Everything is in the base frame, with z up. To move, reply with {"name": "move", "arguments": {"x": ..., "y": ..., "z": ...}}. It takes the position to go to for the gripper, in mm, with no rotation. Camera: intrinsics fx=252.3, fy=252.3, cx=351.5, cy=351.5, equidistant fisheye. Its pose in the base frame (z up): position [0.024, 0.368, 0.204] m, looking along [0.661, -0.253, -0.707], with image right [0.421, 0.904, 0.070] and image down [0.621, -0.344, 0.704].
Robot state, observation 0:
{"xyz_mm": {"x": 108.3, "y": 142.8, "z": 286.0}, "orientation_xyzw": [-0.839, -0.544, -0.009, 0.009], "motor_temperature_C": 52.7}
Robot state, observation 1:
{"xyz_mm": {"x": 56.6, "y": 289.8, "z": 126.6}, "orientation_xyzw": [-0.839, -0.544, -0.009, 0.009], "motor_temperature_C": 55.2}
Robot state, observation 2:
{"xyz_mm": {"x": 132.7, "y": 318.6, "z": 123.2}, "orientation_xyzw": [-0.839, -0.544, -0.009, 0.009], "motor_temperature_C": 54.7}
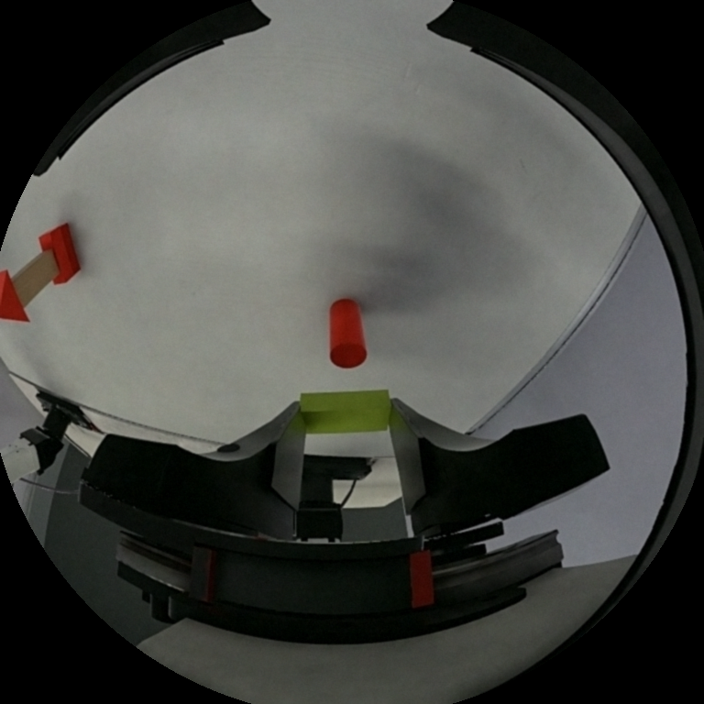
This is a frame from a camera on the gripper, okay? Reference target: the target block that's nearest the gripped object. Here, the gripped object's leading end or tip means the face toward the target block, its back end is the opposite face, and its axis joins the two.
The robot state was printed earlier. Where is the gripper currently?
{"x": 132.7, "y": 318.6, "z": 123.2}

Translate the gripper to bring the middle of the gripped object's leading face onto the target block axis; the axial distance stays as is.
{"name": "move", "arguments": {"x": 124.7, "y": 326.6, "z": 123.2}}

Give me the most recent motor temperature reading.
54.7 C

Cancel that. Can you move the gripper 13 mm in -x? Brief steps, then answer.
Now at {"x": 132.7, "y": 318.6, "z": 123.2}
Move by {"x": -13.0, "y": 0.0, "z": 0.0}
x: 132.7 - 13.0 = 119.7
y: 318.6 + 0.0 = 318.6
z: 123.2 + 0.0 = 123.2
So: {"name": "move", "arguments": {"x": 119.7, "y": 318.6, "z": 123.2}}

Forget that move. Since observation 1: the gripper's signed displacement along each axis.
{"x": 76.1, "y": 28.8, "z": -3.4}
